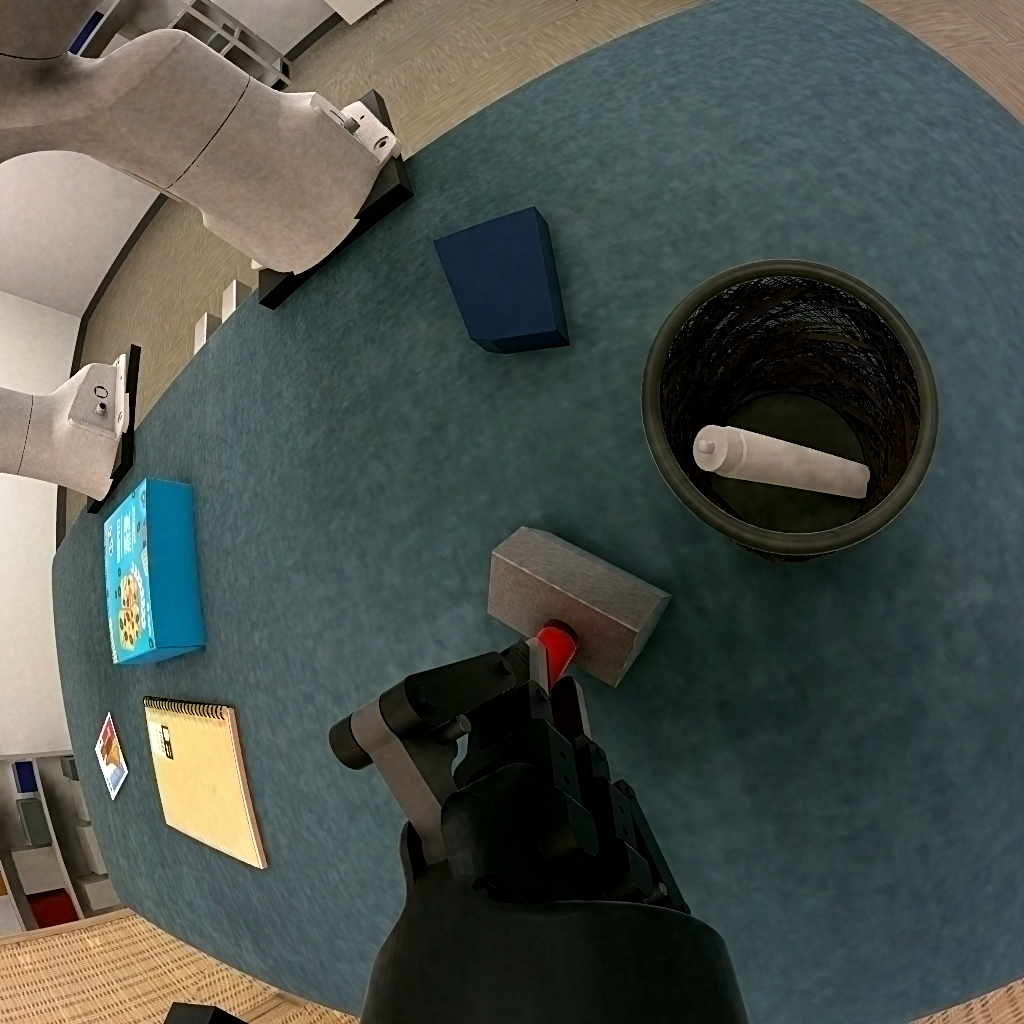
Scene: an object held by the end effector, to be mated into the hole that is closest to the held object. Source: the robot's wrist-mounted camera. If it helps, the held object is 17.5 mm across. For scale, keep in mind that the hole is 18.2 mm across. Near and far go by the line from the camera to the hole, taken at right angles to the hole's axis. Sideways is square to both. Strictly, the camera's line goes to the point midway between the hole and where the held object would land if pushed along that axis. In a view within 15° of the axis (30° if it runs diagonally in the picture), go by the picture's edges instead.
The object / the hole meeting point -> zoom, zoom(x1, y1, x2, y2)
zoom(510, 580, 610, 680)
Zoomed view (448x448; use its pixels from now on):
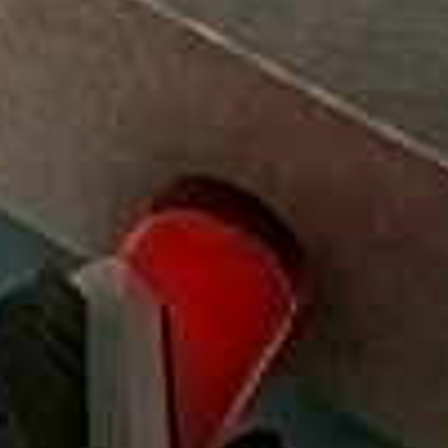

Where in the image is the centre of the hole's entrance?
(229, 249)

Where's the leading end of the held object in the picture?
(215, 272)

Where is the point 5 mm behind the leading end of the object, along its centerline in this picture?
(193, 307)

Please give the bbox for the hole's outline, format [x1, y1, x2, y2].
[150, 174, 310, 321]

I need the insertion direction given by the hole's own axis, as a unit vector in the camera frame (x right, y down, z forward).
[0.58, -0.45, 0.68]

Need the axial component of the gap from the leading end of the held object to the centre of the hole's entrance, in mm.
2.0 mm

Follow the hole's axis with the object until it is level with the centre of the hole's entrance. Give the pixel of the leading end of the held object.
(226, 260)

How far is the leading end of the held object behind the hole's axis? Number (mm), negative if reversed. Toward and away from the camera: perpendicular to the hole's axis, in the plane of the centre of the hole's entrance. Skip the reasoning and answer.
1.7

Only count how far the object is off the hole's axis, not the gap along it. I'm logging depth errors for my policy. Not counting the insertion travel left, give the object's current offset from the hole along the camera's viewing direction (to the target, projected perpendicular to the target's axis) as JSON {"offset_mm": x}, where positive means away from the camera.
{"offset_mm": 1.7}

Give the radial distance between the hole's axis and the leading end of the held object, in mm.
1.8 mm
